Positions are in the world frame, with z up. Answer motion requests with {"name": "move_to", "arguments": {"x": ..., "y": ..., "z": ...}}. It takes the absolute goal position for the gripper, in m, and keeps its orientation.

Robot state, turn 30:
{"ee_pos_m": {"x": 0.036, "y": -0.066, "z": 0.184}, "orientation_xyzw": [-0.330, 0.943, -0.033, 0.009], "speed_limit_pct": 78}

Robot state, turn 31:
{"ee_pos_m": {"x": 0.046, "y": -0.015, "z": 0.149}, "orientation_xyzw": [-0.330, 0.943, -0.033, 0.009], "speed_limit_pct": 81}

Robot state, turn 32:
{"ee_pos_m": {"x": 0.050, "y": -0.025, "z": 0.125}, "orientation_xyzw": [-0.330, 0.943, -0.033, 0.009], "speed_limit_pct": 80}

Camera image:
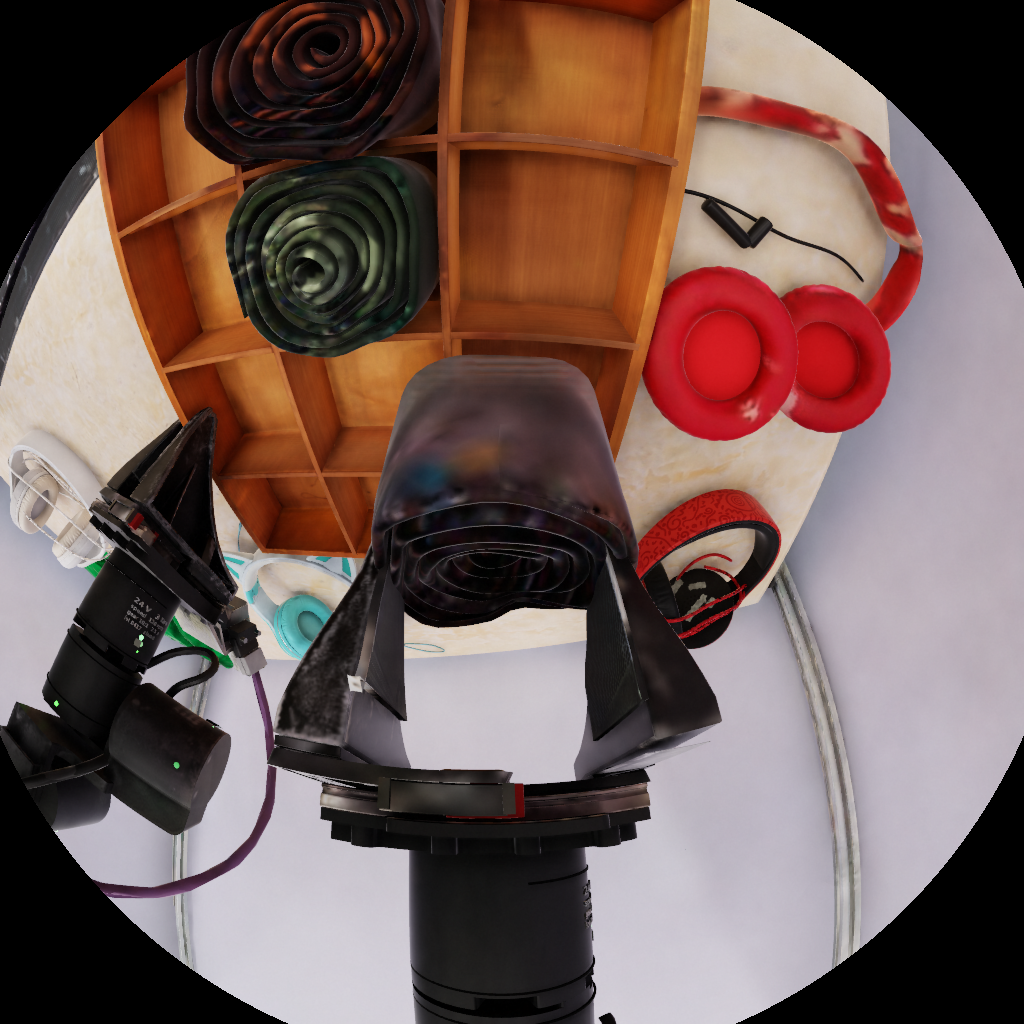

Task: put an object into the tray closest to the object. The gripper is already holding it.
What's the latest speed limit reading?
80%
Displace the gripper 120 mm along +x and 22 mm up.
{"name": "move_to", "arguments": {"x": 0.170, "y": -0.025, "z": 0.147}}
